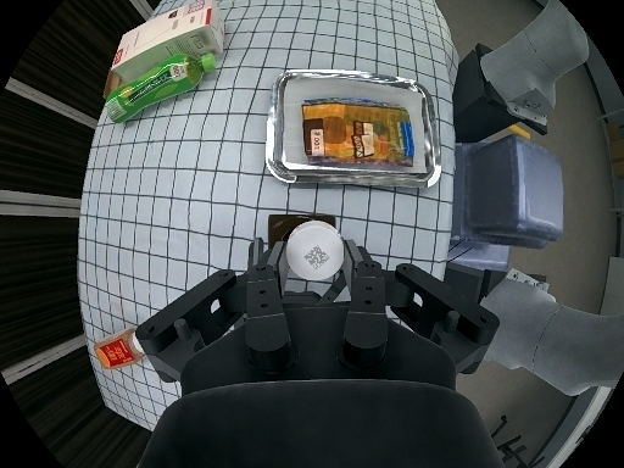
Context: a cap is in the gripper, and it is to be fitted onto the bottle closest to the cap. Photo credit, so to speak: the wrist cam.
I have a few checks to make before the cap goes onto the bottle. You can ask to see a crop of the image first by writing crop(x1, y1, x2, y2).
crop(240, 170, 370, 300)
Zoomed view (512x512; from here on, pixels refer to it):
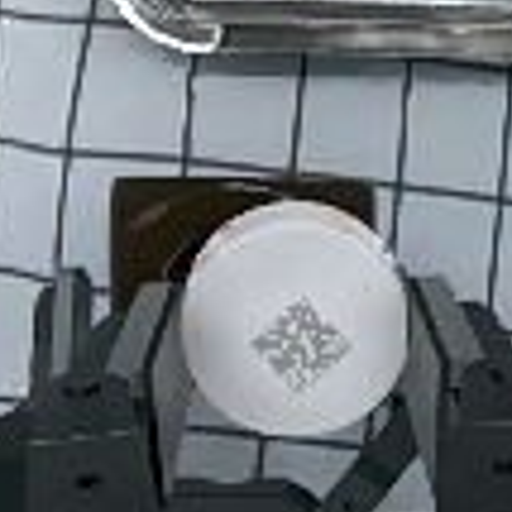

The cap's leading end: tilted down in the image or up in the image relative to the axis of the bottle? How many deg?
up, 13°

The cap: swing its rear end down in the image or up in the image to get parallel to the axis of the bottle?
up

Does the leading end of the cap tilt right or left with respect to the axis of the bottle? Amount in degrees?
right, 2°

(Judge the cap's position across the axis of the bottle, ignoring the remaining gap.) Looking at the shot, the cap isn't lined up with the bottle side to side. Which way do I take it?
Left

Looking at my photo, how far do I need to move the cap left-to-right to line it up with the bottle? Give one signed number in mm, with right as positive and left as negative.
-10.5 mm

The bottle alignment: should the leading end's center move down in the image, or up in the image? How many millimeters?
down, 0.3 mm

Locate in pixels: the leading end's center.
[294, 310]

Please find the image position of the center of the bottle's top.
[236, 307]

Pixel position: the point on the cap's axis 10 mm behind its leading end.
[295, 329]

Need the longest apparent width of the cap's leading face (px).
221 px

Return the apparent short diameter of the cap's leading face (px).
208 px

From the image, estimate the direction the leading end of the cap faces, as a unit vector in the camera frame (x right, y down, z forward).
[0.01, -0.26, 0.97]

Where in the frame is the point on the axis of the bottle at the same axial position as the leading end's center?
[234, 311]

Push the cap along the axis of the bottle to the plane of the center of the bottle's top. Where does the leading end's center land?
[293, 305]

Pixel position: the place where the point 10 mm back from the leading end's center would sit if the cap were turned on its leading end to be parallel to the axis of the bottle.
[296, 315]

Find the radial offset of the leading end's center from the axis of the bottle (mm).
10.6 mm

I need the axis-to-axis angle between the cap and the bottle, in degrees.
14°
